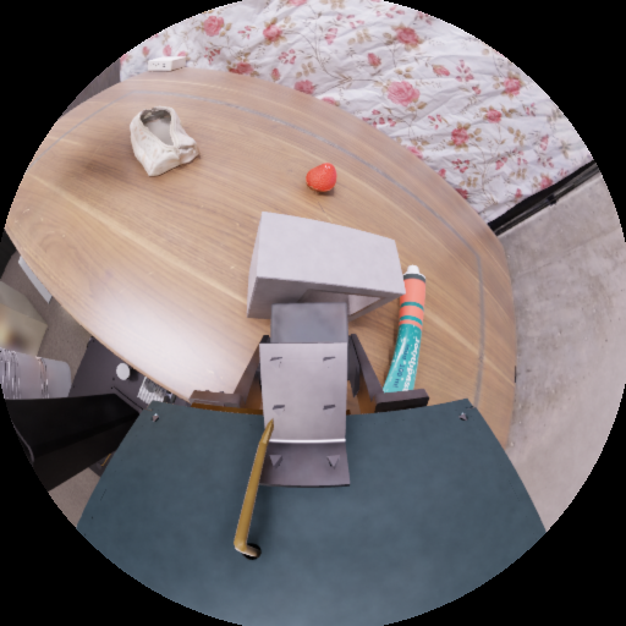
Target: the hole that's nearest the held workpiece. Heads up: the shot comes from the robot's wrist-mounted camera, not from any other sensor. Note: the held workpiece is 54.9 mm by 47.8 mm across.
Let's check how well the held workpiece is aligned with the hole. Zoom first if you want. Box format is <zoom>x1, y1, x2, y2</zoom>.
<zoom>180, 210, 400, 430</zoom>
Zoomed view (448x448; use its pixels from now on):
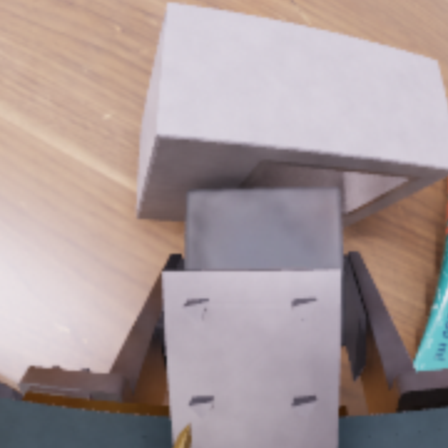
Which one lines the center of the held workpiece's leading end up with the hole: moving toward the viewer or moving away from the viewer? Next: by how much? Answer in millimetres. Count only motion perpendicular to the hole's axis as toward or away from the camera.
Hard to tell from this view: somewhere between 8 mm toward and 6 mm away. A closer look or another angle would help.
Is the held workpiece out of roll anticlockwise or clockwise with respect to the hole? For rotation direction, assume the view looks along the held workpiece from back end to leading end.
anticlockwise
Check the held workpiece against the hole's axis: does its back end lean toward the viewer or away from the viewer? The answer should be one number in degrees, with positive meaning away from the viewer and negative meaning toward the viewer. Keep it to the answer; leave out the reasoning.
1
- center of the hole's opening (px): [315, 193]
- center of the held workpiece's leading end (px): [264, 205]
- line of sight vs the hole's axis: 72°
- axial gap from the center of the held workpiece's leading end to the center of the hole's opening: 3 mm
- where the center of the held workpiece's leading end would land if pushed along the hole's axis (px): [264, 198]
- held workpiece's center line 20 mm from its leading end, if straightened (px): [266, 254]
